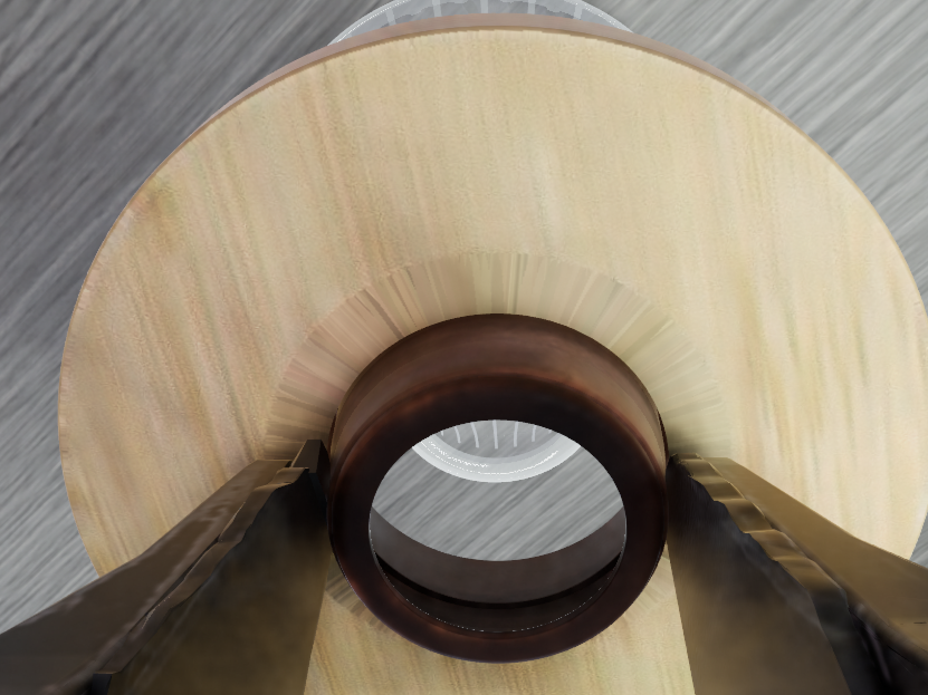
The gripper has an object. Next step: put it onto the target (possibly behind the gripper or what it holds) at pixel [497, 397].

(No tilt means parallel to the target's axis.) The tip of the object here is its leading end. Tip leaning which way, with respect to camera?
Away from the camera.

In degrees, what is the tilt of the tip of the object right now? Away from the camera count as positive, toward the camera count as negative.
+5°

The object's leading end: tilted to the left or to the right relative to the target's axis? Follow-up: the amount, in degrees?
1° right
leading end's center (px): (497, 426)
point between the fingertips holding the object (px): (494, 438)
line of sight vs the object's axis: 29°
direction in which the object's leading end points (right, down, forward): [0.01, -0.36, 0.93]
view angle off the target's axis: 32°
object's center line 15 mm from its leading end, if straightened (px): (500, 488)
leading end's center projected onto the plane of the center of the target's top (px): (495, 395)
